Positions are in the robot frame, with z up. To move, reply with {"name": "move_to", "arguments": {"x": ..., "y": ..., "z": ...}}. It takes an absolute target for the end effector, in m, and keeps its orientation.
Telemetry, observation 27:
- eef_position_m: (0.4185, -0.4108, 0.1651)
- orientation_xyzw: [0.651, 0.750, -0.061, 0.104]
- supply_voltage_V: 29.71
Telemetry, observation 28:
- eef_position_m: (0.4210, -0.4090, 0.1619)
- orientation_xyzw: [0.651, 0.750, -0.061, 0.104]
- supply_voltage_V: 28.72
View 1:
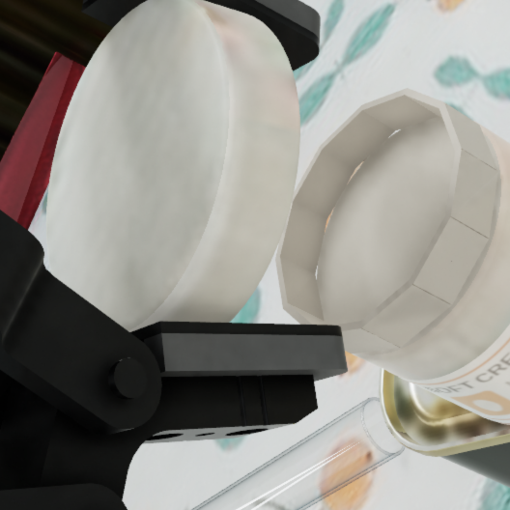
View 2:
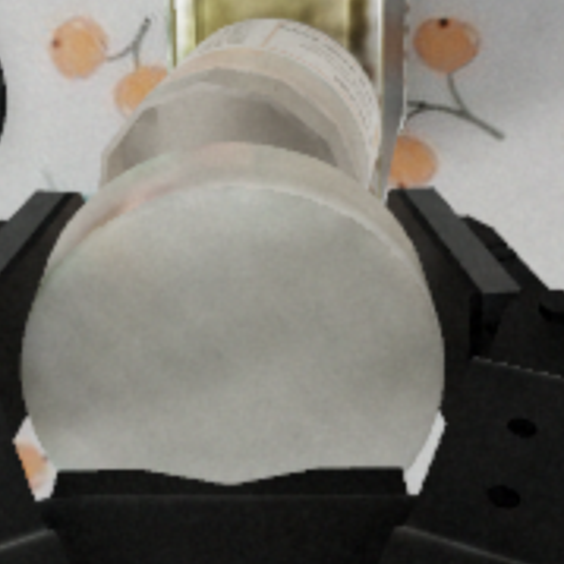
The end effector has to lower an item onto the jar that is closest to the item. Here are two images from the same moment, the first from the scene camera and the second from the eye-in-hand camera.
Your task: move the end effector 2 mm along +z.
{"name": "move_to", "arguments": {"x": 0.4210, "y": -0.4090, "z": 0.1639}}
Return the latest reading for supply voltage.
28.72 V
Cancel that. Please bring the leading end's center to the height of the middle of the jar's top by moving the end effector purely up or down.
{"name": "move_to", "arguments": {"x": 0.4210, "y": -0.4090, "z": 0.1251}}
